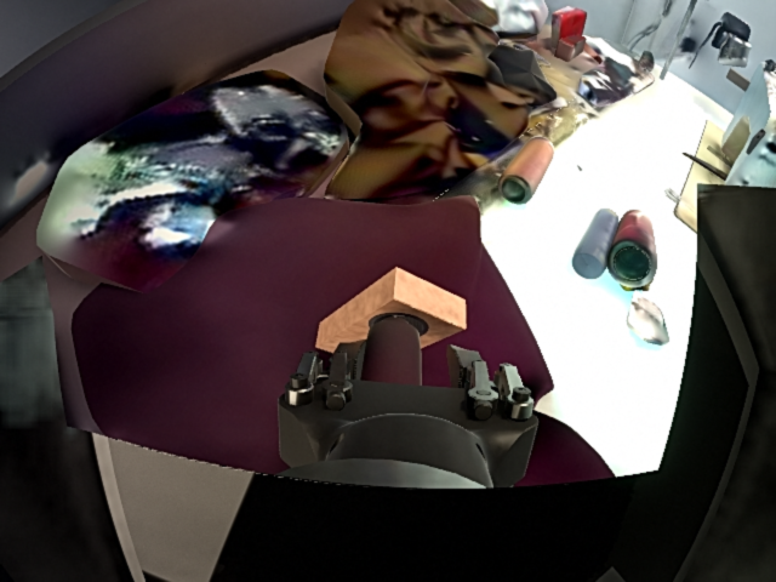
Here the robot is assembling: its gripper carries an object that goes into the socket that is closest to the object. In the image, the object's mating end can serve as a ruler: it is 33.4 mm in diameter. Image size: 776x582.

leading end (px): [394, 324]
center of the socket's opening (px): [398, 326]
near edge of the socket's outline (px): [399, 315]
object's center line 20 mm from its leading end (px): [392, 350]
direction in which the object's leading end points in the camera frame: [0.08, -0.72, 0.69]
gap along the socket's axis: 0.66 cm
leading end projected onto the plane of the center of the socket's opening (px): [395, 315]
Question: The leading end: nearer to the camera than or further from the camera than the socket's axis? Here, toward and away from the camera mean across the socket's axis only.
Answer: nearer
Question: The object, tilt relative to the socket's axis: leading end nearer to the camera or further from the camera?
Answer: further
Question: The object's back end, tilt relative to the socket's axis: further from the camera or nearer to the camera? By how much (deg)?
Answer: 13° nearer
